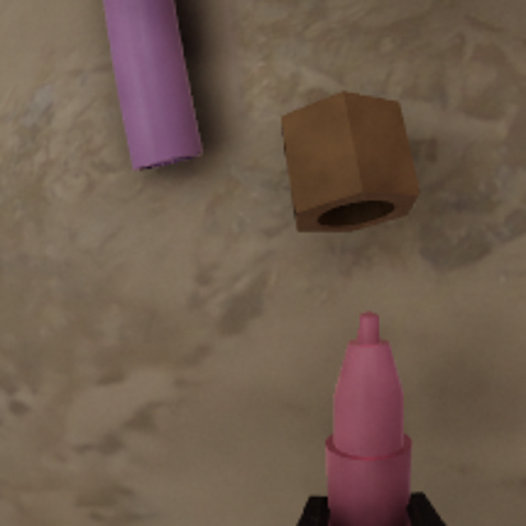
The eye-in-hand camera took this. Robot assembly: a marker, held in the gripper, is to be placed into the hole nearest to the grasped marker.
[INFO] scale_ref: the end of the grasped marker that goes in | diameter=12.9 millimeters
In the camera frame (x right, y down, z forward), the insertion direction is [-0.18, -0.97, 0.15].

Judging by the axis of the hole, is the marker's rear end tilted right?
no

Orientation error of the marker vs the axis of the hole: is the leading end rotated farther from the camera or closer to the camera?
closer

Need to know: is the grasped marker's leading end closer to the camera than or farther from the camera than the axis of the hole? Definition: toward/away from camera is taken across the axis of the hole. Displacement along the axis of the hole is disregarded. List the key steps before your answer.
Leading end at x=368, y=310, hole at x=355, y=214
Gap along the axis ≈ 20.6 mm
Pushed straight in, it lands at x=352, y=220
Its miss has a component of 5.8 px farther from the camera
Scale that way ≈ 1.21 px/mm
Offset = 5.8 / 1.21 = 4.8 mm
Final answer: farther

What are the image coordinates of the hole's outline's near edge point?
x=354, y=202

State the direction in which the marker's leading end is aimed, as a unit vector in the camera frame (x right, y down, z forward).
[0.00, -0.99, -0.12]

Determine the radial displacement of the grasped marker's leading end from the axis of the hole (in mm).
4.9 mm
